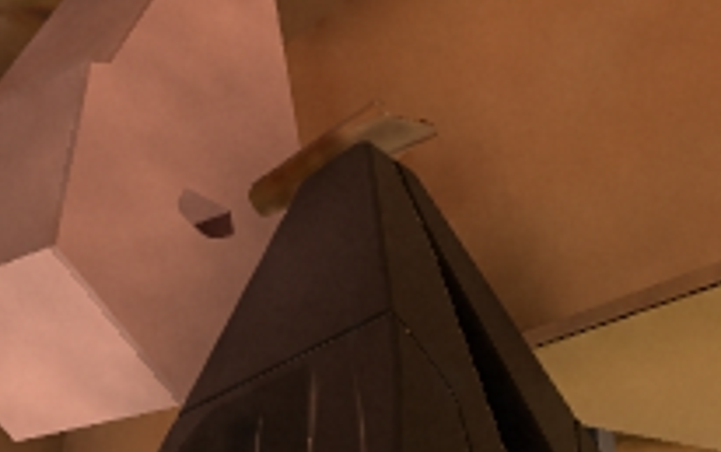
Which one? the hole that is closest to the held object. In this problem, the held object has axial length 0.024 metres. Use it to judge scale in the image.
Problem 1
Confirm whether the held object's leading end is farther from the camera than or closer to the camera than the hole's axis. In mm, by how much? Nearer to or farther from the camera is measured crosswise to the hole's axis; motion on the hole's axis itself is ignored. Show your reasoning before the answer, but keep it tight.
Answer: Leading end at [254, 202], hole at [206, 217]
Gap along the axis ≈ 1.5 mm
Pushed straight in, it lands at [245, 205]
Its miss has a component of 40.5 px farther from the camera
Scale that way ≈ 5.68 px/mm
Offset = 40.5 / 5.68 = 7.1 mm
=> farther, 7.1 mm
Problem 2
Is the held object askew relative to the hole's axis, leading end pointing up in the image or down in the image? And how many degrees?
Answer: down, 7 deg
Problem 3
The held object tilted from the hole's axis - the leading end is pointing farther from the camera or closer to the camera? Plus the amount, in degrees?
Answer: closer, 19 deg
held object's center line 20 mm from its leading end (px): [399, 129]
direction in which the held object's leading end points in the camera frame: [-0.87, 0.43, 0.23]
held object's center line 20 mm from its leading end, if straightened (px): [386, 156]
